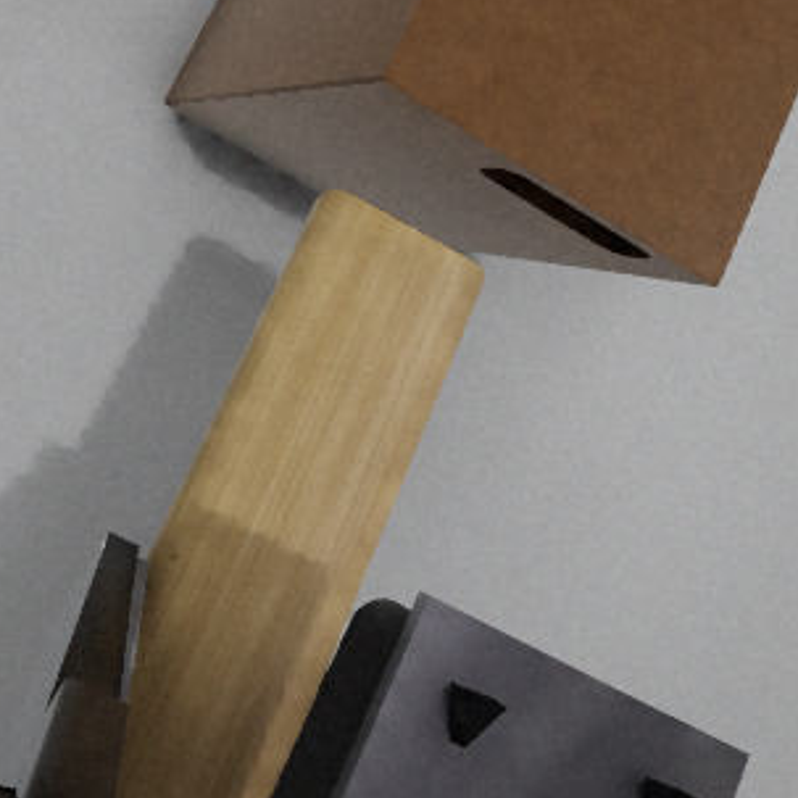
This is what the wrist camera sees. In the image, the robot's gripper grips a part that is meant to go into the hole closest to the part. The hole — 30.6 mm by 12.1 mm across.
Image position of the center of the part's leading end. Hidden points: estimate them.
[404, 231]
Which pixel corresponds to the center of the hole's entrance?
[565, 214]
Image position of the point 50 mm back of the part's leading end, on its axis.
[266, 544]
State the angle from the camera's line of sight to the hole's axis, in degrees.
77.4°
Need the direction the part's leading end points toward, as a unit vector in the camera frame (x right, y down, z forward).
[0.39, -0.84, 0.39]
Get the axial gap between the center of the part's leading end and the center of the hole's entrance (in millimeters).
13.4 mm
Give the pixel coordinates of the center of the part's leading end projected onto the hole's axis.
[530, 292]
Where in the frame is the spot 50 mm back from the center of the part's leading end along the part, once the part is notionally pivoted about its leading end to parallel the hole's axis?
[258, 540]
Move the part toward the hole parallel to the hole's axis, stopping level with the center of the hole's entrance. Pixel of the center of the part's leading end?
[441, 154]
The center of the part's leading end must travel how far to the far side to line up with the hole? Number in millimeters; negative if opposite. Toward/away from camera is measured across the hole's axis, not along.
1.6
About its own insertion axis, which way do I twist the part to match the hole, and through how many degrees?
Clockwise, through 10.9 degrees.
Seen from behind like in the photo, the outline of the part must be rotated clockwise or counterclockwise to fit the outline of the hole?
clockwise
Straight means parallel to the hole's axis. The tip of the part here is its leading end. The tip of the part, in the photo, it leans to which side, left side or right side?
left
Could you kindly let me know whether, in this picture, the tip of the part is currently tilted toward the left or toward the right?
The tip is tilted toward the left.
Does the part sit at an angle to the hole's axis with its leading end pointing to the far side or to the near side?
Far side
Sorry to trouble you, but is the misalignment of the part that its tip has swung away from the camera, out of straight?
Yes
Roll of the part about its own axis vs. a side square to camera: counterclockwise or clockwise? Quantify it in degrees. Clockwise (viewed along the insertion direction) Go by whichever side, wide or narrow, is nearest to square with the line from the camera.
Clockwise, 14.8°
